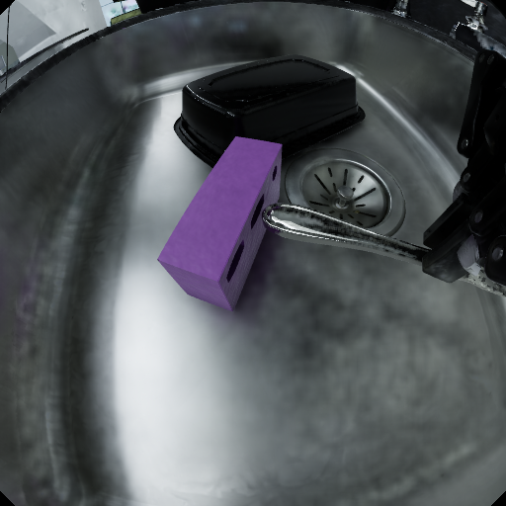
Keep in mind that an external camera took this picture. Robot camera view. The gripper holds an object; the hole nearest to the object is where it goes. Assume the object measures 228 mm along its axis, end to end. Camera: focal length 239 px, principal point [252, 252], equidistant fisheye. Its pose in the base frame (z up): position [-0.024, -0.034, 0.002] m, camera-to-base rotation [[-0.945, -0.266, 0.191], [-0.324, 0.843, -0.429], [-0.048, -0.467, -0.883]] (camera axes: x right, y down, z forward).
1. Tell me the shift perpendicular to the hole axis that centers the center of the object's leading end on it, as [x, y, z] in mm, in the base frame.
[0.0, -0.7, 0.6]
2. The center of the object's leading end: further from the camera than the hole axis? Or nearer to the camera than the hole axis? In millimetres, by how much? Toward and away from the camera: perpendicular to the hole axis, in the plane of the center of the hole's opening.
Hard to tell from this view: somewhere between 6.0 mm nearer and 5.0 mm further. A closer look or another angle would help.
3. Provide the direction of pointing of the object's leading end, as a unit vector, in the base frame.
[0.99, -0.07, -0.13]
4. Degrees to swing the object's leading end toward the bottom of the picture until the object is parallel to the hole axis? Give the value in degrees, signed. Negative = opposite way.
-2
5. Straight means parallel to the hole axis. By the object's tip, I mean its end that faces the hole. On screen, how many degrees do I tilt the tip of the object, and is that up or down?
2°, up
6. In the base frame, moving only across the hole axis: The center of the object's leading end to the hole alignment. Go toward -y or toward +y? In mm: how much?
0.7 mm -y
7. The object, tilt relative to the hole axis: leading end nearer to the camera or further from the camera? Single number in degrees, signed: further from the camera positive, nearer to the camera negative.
8
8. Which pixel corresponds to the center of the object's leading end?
[263, 214]
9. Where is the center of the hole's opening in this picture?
[257, 211]
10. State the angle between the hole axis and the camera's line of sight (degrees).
77
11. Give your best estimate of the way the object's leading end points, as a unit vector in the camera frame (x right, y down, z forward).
[-0.90, -0.26, 0.34]
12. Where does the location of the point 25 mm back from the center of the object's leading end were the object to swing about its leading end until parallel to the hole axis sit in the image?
[305, 225]
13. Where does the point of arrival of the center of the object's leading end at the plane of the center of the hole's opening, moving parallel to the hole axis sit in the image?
[257, 212]
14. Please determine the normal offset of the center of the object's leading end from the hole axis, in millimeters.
1.0
